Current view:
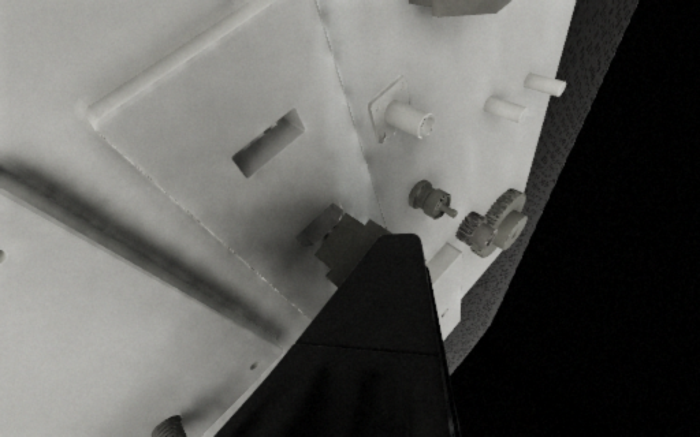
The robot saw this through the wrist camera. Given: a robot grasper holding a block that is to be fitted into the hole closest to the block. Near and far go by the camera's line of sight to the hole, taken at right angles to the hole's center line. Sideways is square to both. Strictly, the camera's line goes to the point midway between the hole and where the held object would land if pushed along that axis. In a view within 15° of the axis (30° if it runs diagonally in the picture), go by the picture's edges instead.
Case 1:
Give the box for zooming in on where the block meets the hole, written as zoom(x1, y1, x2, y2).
zoom(250, 150, 390, 290)
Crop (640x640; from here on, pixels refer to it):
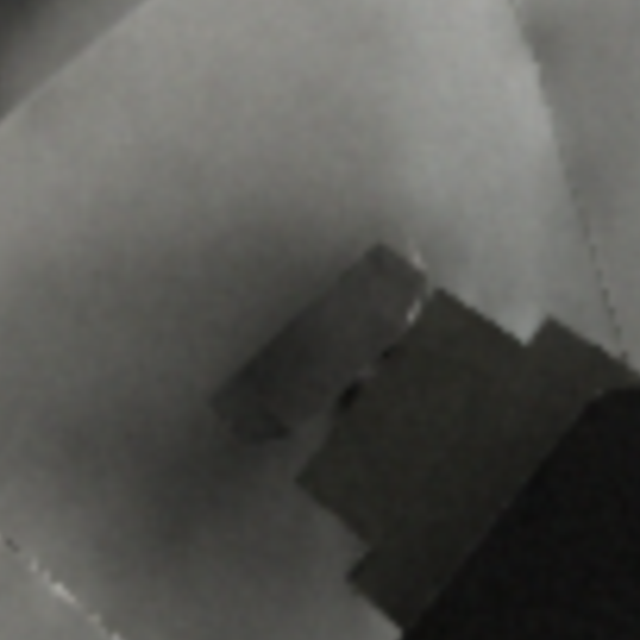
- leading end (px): (396, 404)
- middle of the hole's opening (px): (329, 347)
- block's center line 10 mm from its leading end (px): (491, 477)
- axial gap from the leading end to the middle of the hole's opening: 7.9 mm
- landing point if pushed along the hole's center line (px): (326, 346)

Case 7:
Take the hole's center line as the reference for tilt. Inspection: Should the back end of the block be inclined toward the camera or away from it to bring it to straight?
The back end should be inclined 5° away from the camera.
